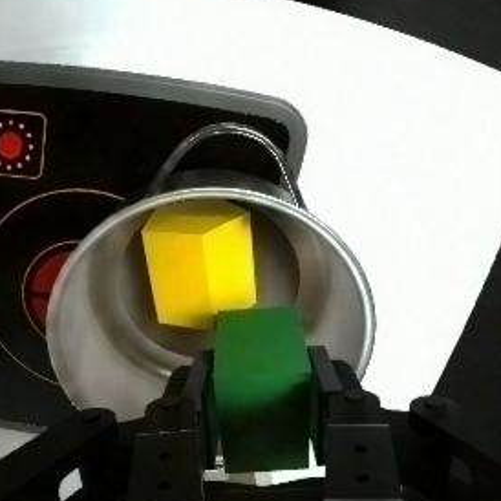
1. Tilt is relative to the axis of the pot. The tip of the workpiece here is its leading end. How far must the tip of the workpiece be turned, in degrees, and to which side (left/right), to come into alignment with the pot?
3.8 degrees, left
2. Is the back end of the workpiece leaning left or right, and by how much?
Left, 3.8°
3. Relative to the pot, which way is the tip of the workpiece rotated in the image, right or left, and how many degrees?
Right, 3.8 degrees
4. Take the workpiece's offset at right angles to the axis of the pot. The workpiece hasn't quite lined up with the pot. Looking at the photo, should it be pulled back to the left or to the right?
It should be pulled back to the left.
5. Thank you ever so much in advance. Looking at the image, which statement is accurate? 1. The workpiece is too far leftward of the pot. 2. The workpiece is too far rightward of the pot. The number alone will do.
2
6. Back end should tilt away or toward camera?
away
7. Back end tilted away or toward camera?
toward
